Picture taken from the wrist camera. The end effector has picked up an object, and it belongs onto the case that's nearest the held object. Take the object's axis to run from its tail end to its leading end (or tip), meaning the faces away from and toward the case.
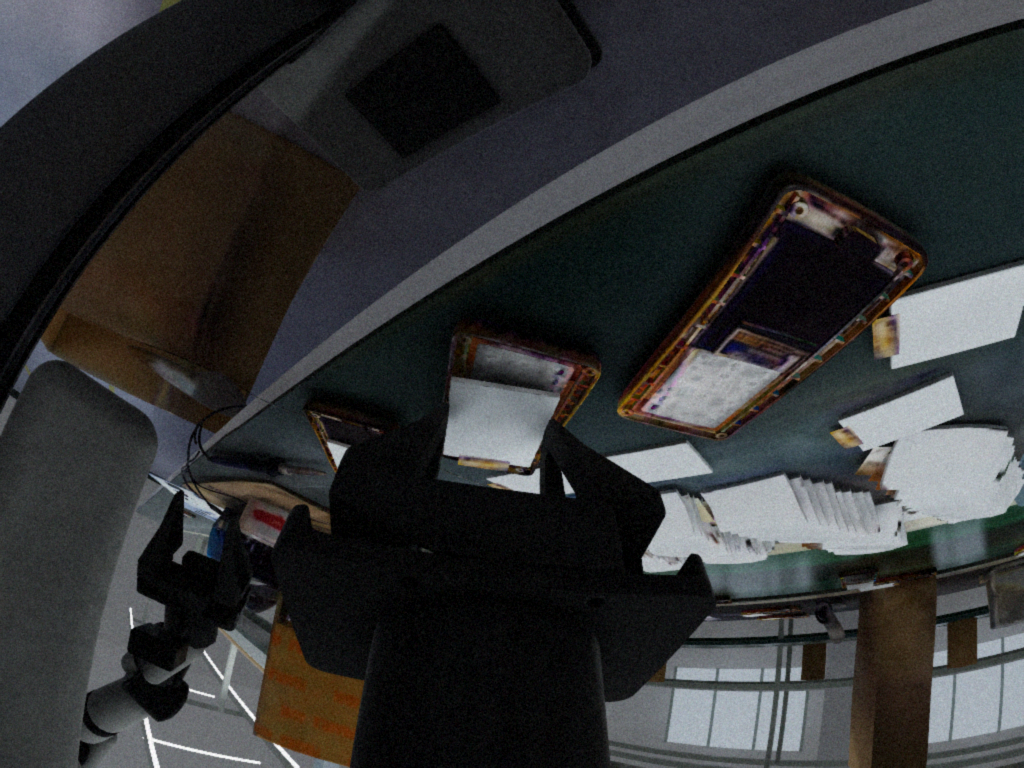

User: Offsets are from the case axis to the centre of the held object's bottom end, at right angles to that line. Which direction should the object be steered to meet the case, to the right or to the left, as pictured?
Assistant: It should be steered to the right.
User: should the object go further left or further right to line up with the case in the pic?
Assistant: further right
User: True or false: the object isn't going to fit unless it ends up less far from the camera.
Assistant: False
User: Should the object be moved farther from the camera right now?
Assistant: Yes
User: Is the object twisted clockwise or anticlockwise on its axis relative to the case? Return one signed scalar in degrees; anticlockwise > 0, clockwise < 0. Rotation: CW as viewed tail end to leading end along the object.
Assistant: 2
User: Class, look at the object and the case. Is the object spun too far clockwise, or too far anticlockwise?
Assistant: anticlockwise
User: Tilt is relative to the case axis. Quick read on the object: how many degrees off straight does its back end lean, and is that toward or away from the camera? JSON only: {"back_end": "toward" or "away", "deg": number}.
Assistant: {"back_end": "toward", "deg": 7}
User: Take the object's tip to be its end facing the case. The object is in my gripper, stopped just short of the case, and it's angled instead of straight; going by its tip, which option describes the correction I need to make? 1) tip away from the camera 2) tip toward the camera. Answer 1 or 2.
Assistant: 2
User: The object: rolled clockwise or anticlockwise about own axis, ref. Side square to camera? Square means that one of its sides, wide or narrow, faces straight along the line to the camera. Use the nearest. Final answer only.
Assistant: clockwise
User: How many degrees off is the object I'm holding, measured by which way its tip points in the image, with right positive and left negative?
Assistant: -5°
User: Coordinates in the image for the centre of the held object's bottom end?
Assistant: (495, 425)
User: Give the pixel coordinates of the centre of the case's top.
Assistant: (500, 421)
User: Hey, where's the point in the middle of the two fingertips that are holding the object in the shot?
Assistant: (496, 423)
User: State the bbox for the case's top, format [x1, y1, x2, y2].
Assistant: [434, 325, 607, 477]
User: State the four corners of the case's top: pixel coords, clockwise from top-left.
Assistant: (448, 325), (607, 366), (530, 477), (434, 455)
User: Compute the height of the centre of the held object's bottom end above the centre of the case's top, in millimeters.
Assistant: 7.5
